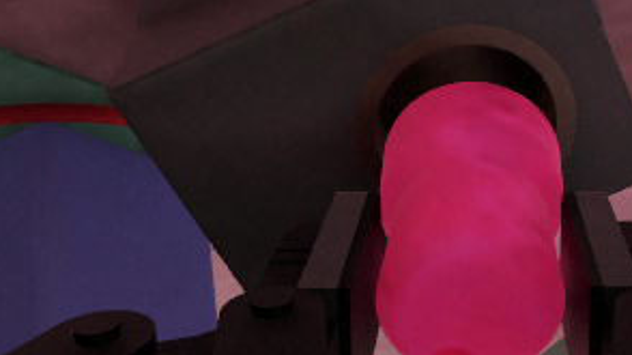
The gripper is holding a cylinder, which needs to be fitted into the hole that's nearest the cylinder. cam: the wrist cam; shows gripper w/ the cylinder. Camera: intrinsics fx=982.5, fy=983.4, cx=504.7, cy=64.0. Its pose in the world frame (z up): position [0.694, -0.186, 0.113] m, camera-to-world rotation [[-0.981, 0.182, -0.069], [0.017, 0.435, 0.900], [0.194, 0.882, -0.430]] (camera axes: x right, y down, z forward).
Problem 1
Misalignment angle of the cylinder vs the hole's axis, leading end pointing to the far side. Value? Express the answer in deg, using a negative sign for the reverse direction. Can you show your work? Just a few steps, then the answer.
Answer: If it were straight, the cylinder would be seen about 31° from end-on
It's seen about 30° from end-on
Its tail end leans 31 - 30 = 1° to the near side, so its leading end points to the far side
Final answer: 1
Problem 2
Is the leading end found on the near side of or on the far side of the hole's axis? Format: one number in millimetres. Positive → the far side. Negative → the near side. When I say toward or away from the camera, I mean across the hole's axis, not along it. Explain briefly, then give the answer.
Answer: Leading end at (472, 155), hole at (466, 127)
Gap along the axis ≈ 7.8 mm
Pushed straight in, it lands at (467, 136)
Its miss has a component of 8.1 px to the far side
Scale that way ≈ 4.46 px/mm
Offset = 8.1 / 4.46 = 1.8 mm
Final answer: 1.8
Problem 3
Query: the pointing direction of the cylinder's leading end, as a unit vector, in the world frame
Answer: [-0.11, 0.64, -0.76]
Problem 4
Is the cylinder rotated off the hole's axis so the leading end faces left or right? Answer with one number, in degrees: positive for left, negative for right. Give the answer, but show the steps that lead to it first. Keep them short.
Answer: Leading end at (472, 155)
30 mm back along its center line: (471, 248)
If it were straight, that would be at (492, 248)
The difference has a component of 21.0 px left
At about 6.19 px/mm, that's 21.0 / 6.19 = 3.4 mm
Its tail end leans asin(3.4 / 30) = 7° that way, so its leading end points right
Final answer: -7
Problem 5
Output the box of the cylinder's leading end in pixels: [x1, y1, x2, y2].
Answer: [385, 78, 557, 228]
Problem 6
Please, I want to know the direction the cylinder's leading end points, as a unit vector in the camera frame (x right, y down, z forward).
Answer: [-0.03, -0.42, 0.91]
